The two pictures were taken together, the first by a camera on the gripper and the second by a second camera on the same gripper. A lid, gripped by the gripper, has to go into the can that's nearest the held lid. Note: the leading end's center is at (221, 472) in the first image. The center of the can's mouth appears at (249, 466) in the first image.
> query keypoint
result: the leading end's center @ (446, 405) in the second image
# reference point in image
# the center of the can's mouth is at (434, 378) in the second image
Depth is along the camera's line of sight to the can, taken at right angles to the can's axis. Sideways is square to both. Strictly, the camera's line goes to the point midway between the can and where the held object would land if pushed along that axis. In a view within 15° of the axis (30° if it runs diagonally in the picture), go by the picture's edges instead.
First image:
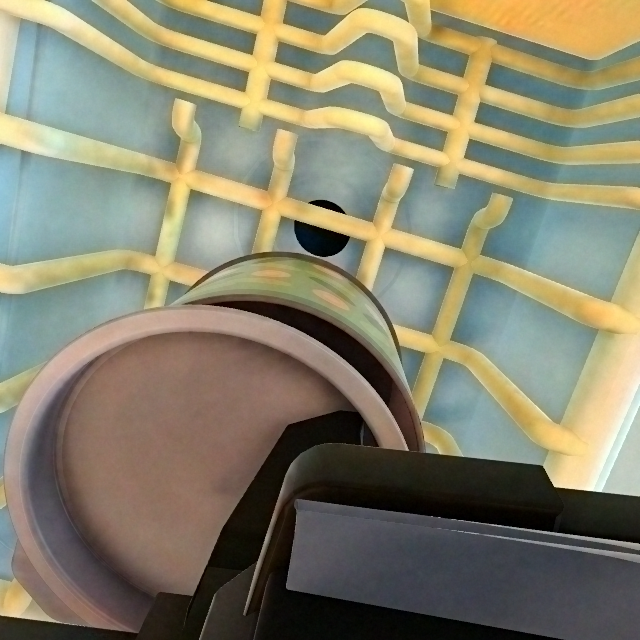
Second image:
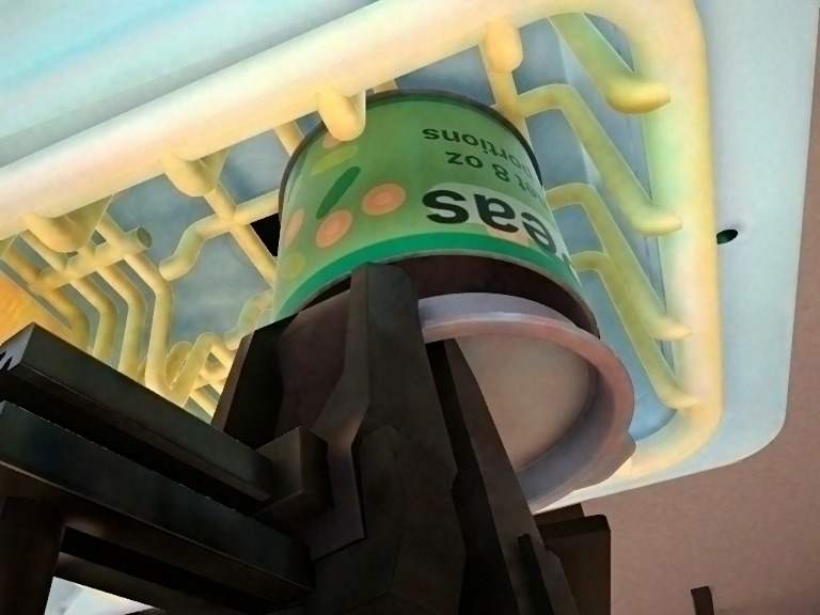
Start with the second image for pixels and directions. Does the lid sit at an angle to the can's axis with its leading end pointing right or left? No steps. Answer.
left

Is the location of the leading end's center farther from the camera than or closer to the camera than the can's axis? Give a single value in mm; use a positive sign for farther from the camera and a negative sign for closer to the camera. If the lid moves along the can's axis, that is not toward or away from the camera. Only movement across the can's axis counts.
4

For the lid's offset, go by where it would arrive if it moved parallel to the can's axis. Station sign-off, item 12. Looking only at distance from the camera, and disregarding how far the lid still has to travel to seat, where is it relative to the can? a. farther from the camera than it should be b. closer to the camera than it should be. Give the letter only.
a

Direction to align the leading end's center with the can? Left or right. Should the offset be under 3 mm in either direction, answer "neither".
neither

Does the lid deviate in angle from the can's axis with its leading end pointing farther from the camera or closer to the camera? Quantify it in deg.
1° farther

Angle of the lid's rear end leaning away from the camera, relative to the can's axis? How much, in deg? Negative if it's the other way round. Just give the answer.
-1

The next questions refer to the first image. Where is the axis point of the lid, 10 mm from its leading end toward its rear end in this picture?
(206, 506)

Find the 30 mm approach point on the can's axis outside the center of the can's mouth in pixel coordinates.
(212, 574)

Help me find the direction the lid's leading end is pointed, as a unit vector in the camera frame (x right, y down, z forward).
[0.07, -0.29, 0.96]

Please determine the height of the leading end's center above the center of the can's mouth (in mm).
4

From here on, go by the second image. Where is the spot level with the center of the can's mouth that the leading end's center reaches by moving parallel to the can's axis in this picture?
(443, 390)

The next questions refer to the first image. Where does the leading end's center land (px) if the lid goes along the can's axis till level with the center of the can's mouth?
(225, 462)
